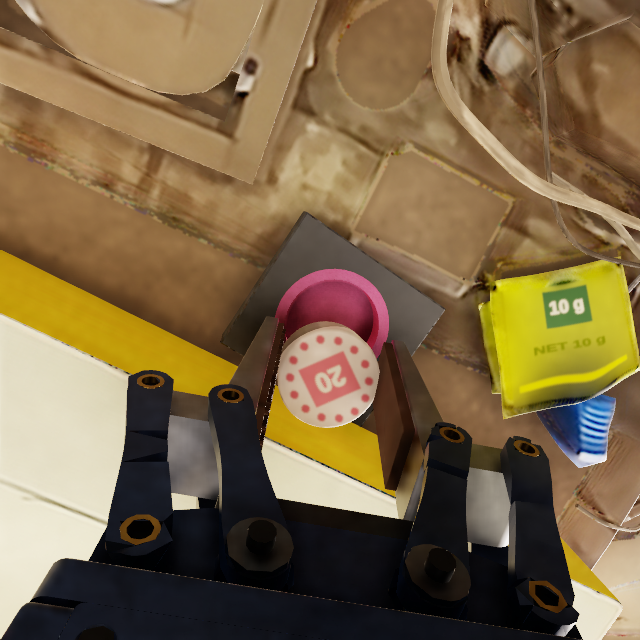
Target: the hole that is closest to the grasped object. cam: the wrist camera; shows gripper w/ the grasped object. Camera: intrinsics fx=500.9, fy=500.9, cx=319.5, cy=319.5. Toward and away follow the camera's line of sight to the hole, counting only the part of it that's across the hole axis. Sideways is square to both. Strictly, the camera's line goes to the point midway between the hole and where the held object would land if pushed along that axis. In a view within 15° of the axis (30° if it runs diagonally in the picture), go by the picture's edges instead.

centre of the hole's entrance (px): (332, 326)
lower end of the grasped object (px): (324, 367)
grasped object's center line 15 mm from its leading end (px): (329, 378)
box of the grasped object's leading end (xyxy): [276, 321, 370, 412]
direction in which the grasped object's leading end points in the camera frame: [-0.11, -0.16, 0.98]
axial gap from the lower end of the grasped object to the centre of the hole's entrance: 9.1 mm
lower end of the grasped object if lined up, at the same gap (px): (335, 332)
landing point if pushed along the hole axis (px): (321, 360)
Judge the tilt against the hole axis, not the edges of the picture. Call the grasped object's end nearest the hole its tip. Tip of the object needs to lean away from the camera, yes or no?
No
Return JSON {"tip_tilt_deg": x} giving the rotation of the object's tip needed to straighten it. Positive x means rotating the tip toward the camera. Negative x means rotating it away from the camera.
{"tip_tilt_deg": 3.3}
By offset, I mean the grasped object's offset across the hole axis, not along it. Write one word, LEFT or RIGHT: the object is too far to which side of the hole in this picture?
LEFT
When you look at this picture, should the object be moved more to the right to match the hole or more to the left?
right
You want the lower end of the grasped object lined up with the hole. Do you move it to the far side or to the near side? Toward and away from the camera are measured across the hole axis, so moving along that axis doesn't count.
near side
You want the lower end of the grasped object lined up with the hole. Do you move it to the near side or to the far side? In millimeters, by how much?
near side, 10.1 mm
